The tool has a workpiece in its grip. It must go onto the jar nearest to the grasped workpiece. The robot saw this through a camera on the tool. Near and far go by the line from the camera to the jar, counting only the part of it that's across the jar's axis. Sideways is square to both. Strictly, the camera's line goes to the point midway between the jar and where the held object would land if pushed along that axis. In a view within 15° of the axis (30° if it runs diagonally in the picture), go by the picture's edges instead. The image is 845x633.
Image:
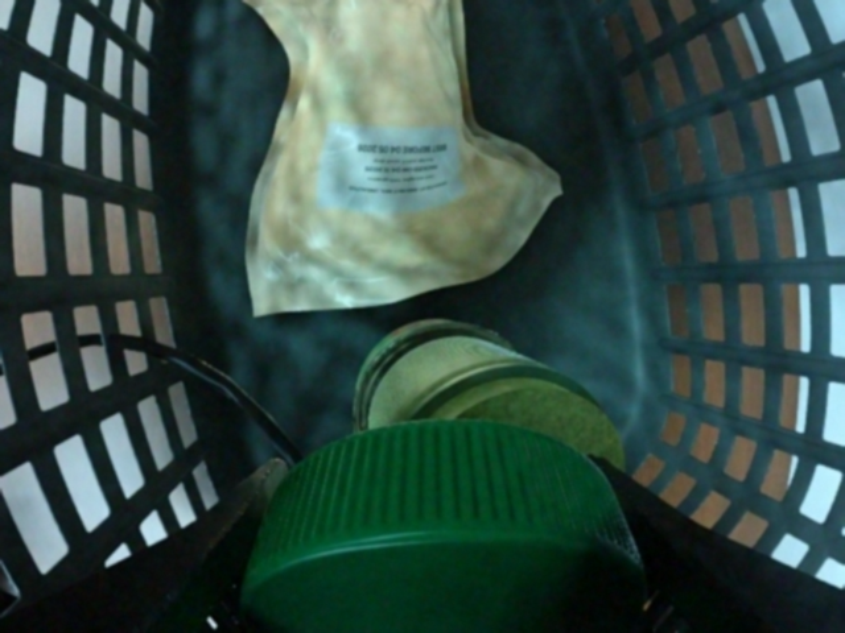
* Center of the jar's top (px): [522, 506]
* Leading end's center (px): [442, 555]
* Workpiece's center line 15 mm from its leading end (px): [444, 624]
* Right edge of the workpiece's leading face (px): [614, 498]
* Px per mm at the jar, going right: 4.2
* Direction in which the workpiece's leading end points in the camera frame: [0.00, -0.39, 0.92]
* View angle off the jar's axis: 37°
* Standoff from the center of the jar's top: 1.8 cm
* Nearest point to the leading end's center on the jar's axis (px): [553, 546]
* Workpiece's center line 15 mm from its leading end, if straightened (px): [460, 606]
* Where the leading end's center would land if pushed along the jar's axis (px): [426, 510]
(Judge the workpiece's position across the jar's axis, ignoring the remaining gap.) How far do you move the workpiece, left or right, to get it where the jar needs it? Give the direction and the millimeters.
20 mm right
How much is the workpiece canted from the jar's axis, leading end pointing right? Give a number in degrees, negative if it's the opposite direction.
16
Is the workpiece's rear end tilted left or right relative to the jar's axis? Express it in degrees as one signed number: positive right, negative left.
-16
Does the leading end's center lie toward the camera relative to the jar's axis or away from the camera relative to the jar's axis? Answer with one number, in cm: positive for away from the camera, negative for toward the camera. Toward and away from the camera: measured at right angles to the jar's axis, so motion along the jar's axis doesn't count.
-1.2
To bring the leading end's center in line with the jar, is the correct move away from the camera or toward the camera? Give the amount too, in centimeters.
Away, 1.2 cm
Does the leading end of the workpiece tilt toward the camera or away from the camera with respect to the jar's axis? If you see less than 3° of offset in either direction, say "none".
Toward
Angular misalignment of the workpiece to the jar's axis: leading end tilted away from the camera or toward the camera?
Toward
